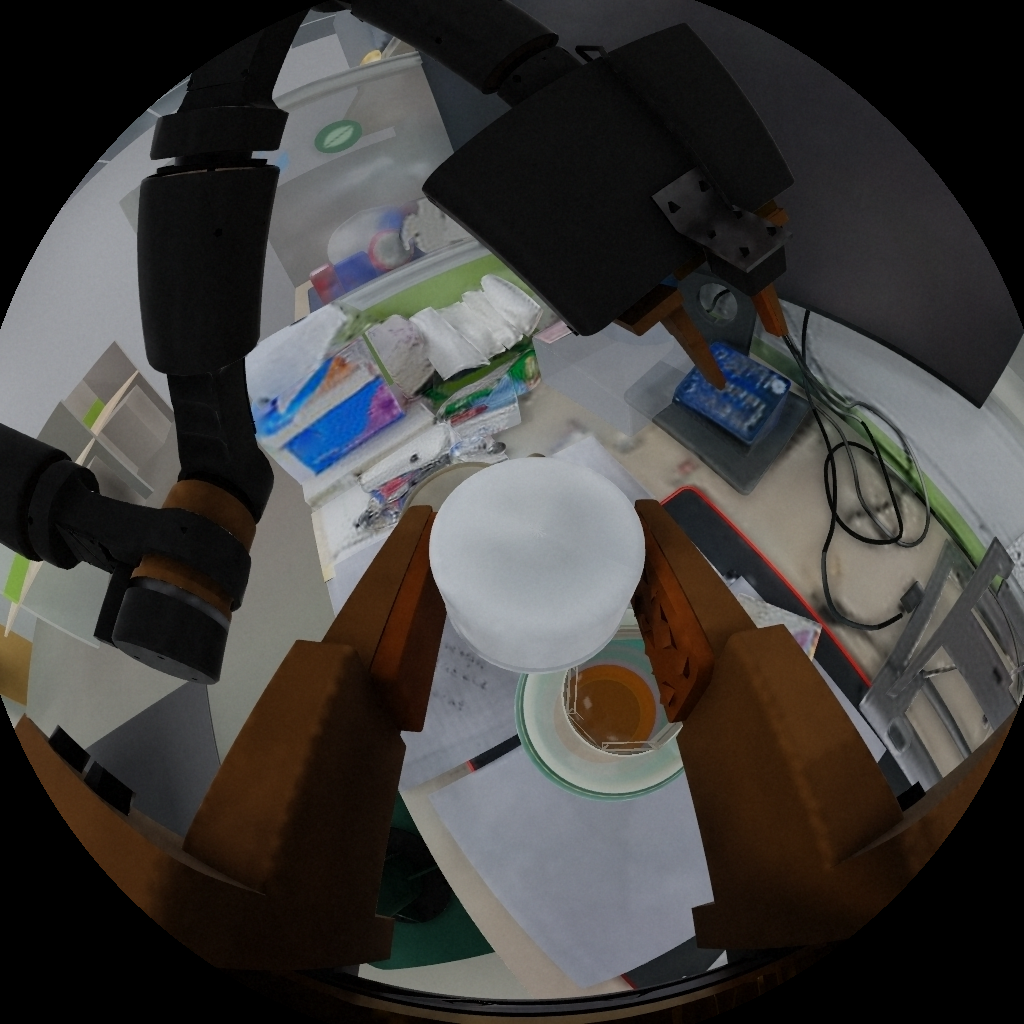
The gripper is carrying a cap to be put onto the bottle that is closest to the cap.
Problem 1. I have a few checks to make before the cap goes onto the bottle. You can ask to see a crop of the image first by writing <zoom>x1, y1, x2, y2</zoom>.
<zoom>330, 470, 730, 870</zoom>
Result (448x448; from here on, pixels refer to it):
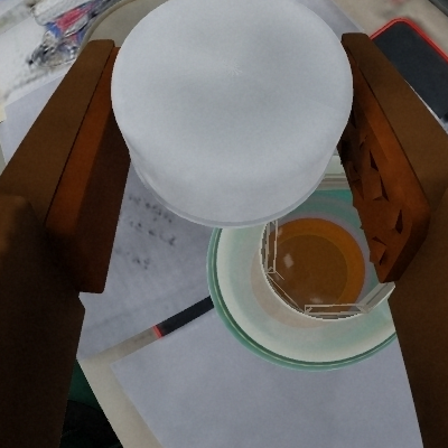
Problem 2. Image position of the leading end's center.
(231, 129)
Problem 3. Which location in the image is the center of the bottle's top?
(339, 242)
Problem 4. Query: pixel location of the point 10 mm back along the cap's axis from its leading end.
(232, 94)
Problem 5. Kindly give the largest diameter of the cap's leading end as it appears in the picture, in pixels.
204
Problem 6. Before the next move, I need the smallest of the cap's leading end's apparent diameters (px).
181
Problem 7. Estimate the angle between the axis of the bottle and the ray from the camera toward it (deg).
8.1
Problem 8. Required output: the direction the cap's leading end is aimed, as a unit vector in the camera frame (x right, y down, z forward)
[0.05, 0.61, 0.79]
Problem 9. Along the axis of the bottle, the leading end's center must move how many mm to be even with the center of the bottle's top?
Can't tell exactly when looking along the axis: about 6 to 17 mm. A side view would settle it.
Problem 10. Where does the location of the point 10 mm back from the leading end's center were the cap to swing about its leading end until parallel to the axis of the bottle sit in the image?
(220, 100)
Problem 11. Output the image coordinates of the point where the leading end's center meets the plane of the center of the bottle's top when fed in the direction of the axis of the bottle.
(240, 152)
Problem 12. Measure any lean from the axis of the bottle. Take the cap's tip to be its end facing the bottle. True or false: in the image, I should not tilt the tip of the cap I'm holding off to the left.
True
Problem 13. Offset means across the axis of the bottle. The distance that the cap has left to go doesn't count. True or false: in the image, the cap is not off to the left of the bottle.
False
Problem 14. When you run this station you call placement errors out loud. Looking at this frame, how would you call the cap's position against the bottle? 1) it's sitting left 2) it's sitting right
1
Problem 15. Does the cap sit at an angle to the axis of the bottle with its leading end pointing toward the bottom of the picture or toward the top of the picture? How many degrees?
4.5° down
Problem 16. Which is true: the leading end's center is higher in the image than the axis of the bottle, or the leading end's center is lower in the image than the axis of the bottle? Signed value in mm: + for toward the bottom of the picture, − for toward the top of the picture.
-16.9
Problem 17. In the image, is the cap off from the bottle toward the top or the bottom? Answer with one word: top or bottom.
top
